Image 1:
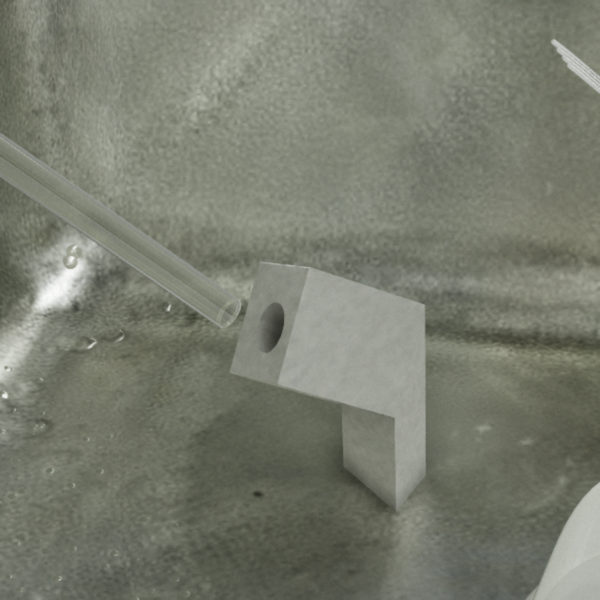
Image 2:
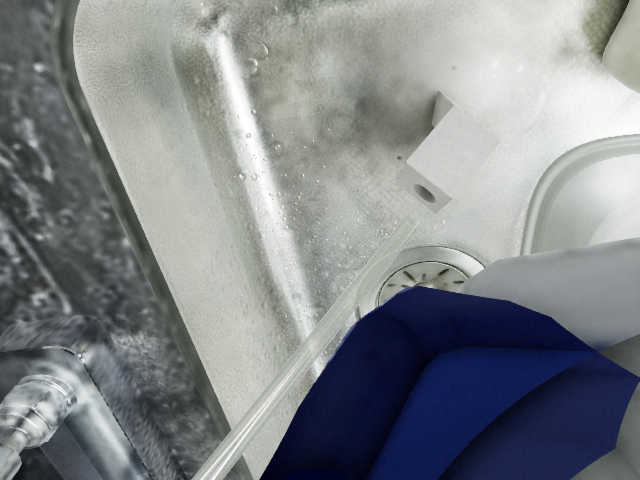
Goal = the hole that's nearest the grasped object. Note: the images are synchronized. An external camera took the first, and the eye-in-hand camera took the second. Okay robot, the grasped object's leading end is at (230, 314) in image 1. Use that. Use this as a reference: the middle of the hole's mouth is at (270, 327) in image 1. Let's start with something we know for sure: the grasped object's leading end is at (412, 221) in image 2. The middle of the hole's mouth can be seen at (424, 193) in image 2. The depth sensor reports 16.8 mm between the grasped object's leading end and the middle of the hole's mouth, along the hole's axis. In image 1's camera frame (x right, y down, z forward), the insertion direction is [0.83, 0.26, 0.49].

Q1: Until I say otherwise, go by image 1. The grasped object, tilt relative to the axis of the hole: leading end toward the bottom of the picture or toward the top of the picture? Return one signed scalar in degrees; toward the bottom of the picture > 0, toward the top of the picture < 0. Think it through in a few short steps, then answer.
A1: Leading end at (230, 314)
50 mm back along its center line: (96, 221)
If it were straight, that would be at (75, 267)
The difference has a component of 49.7 px toward the top of the picture
At about 3.62 px/mm, that's 49.7 / 3.62 = 13.7 mm
Its tail end leans asin(13.7 / 50) = 16° that way, so its leading end points toward the bottom of the picture
=> 16
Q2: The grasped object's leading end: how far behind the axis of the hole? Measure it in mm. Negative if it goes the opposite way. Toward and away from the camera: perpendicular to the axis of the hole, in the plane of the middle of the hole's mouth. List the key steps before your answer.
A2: Image 1: leading end at (230, 314), hole at (270, 327)
Image 2: leading end at (412, 221), hole at (424, 193)
Let g be the gap along the axis, d the offset away from image 1's camera, and s the offset downward in image 1
s ≈ -0.4 mm
In image 1 it looks 12.3 mm out along the axis: 0.88 g + 0.48 d = 12.3
In image 2 it looks 5.0 mm across the axis (right is positive): -1.0 d - 0.05 s = 5.0
Solving: g = 16.7 mm, d = -5.0 mm
=> -5.0
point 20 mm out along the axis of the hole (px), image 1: (212, 310)
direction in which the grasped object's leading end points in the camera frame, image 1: [0.72, 0.51, 0.46]
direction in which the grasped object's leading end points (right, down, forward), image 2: [0.62, -0.69, 0.39]
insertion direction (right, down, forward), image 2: [0.65, -0.75, 0.12]
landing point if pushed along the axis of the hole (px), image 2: (431, 199)
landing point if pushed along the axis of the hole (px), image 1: (278, 328)
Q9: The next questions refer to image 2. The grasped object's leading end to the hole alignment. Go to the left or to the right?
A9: left
